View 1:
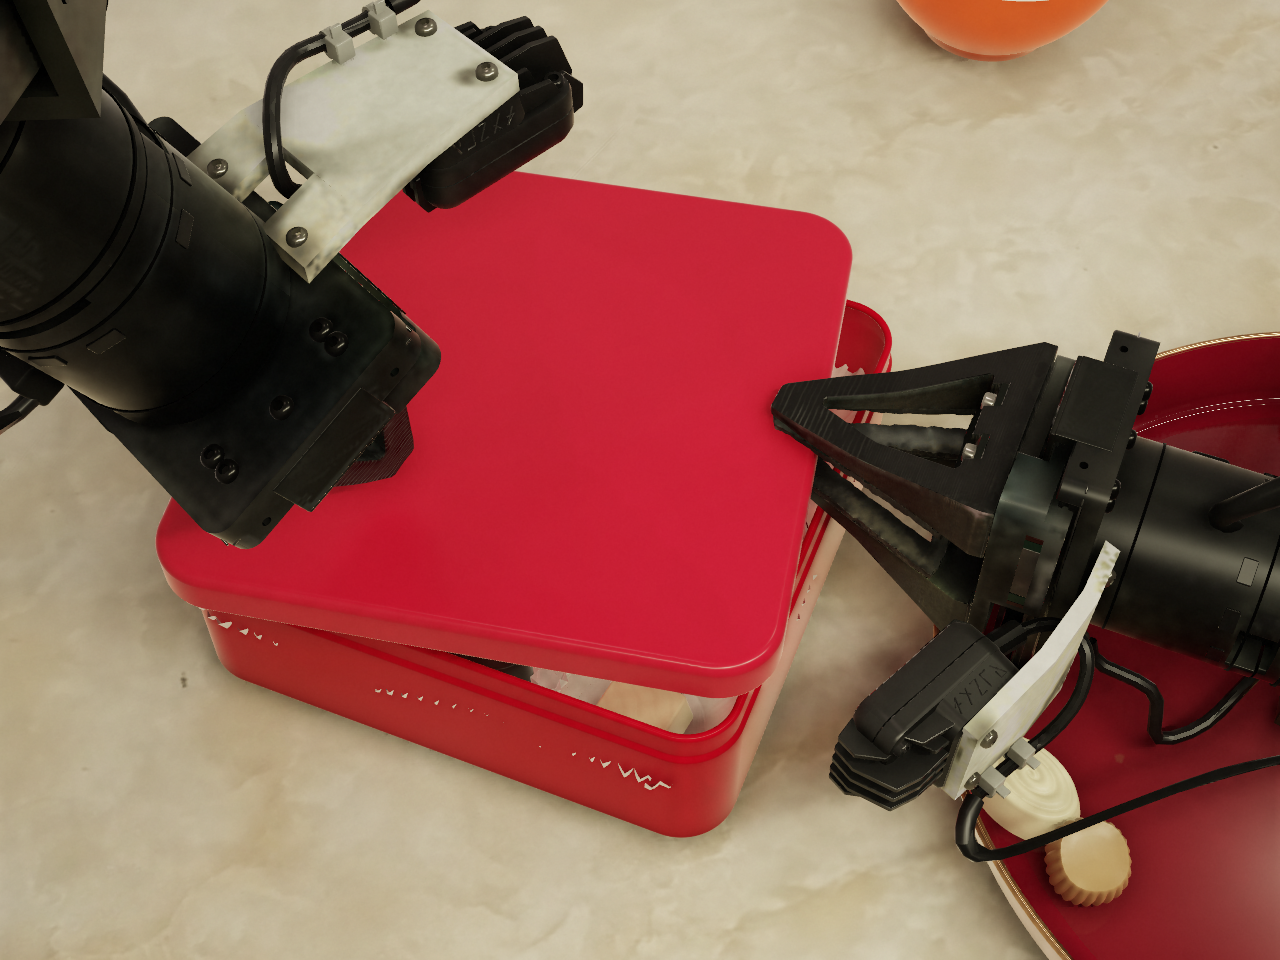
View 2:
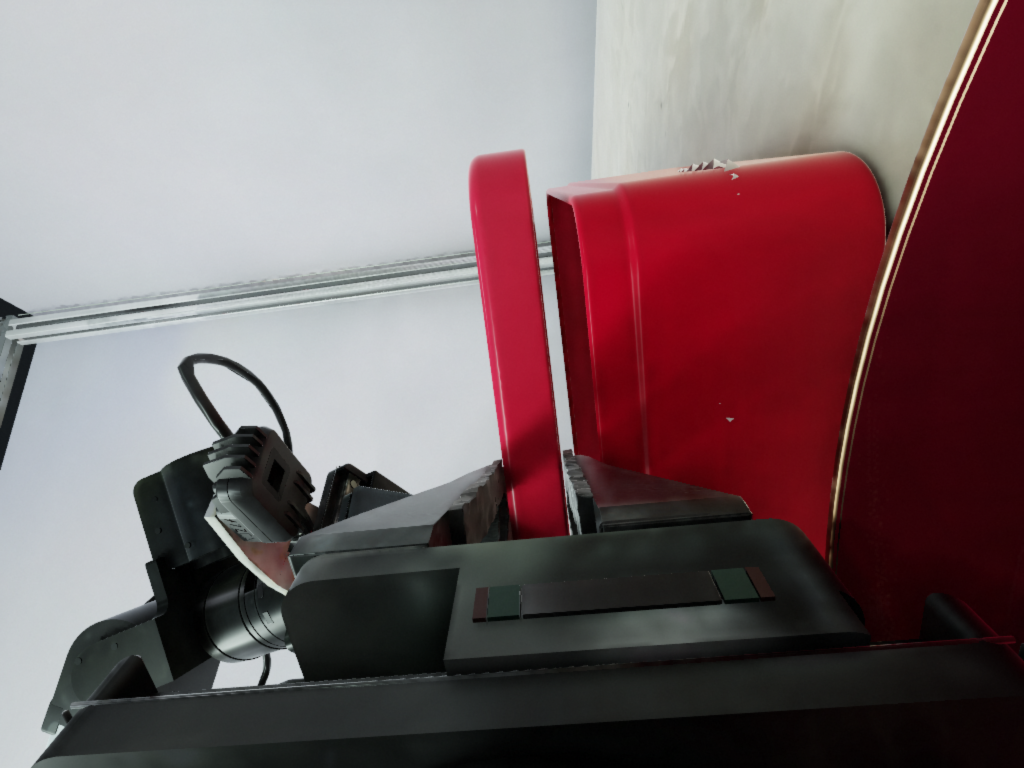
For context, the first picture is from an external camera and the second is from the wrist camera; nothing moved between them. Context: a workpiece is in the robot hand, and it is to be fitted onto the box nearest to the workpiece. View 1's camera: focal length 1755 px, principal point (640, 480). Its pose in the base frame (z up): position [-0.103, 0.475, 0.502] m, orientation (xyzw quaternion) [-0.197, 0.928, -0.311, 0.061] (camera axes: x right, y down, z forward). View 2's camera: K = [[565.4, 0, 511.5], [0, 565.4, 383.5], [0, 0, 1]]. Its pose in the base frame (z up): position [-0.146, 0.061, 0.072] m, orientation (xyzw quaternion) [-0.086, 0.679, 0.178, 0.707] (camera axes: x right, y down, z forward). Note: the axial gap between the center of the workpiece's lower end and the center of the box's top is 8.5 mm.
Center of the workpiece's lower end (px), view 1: (528, 409)
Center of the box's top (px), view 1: (554, 429)
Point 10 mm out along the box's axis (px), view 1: (553, 410)
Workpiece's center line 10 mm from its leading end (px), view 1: (526, 389)
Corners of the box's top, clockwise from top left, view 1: (423, 174), (905, 315), (722, 758), (160, 558)
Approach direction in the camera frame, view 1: [-0.01, 0.60, 0.80]
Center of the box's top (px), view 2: (579, 426)
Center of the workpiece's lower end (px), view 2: (557, 424)
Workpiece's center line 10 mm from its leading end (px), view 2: (533, 426)
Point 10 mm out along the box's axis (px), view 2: (554, 429)
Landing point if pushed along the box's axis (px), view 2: (577, 422)
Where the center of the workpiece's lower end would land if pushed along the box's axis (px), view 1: (529, 426)

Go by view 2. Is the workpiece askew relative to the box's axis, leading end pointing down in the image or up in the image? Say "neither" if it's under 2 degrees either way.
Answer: neither

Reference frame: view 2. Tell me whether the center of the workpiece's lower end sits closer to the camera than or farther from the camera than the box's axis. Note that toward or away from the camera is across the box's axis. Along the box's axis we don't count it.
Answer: Farther

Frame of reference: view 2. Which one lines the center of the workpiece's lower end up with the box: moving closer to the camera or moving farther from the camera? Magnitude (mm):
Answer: 7.8 mm closer

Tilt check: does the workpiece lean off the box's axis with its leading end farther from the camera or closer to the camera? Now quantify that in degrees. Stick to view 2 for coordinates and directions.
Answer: 1 degree closer

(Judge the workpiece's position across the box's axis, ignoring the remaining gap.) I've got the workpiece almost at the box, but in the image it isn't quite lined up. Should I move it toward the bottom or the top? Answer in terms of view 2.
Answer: bottom

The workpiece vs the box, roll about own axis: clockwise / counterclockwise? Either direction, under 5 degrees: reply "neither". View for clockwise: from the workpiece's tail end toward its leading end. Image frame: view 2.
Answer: Counterclockwise

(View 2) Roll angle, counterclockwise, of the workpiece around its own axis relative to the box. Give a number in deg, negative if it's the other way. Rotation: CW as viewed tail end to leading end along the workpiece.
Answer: +10

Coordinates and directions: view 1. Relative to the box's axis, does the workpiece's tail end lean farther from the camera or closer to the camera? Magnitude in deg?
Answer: 1 degree farther
